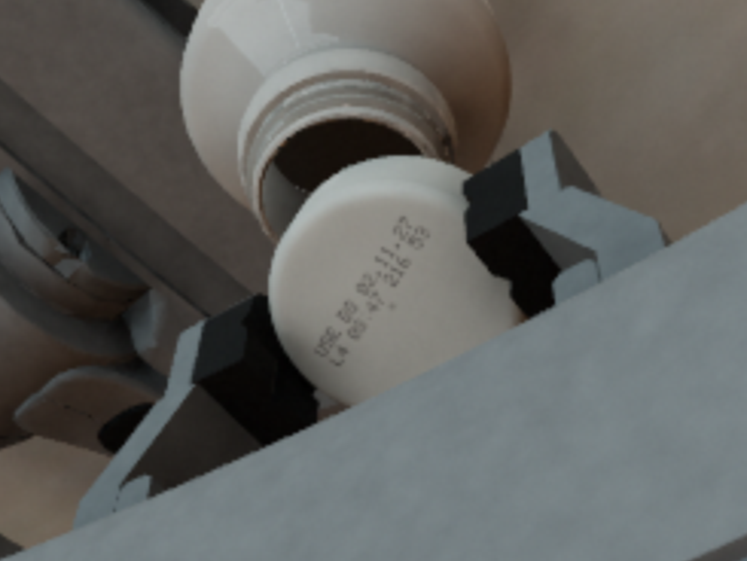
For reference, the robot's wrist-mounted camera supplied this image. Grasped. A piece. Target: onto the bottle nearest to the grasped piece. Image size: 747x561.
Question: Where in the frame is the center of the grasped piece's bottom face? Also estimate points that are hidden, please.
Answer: [408, 274]

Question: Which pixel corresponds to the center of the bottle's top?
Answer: [349, 197]

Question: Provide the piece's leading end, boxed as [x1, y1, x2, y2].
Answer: [287, 154, 534, 385]

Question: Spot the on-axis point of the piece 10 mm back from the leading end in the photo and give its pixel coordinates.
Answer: [396, 301]

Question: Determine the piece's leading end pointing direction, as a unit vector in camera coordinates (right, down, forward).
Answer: [0.26, -0.20, 0.94]

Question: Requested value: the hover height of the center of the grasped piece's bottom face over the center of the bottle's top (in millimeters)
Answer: 24.8

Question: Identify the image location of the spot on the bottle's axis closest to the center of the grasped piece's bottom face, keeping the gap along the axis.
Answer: [351, 281]

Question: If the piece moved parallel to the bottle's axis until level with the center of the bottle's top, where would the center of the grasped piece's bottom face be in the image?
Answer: [400, 191]

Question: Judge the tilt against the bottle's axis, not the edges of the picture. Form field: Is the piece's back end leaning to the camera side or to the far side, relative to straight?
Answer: The back end leans 12° to the camera side.

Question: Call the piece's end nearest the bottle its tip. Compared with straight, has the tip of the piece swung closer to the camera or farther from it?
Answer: farther

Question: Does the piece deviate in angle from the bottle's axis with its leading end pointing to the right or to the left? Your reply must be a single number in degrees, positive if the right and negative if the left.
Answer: 12

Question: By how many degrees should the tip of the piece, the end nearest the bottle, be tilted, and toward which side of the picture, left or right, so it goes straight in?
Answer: 12° to the left

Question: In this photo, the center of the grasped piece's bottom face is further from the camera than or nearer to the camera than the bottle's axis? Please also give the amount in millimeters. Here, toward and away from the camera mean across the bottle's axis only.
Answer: 0.5 mm nearer

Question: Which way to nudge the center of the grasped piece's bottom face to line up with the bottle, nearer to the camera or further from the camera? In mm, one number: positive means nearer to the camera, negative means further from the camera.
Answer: -0.5

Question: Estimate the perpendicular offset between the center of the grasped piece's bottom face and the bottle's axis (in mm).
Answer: 8.8
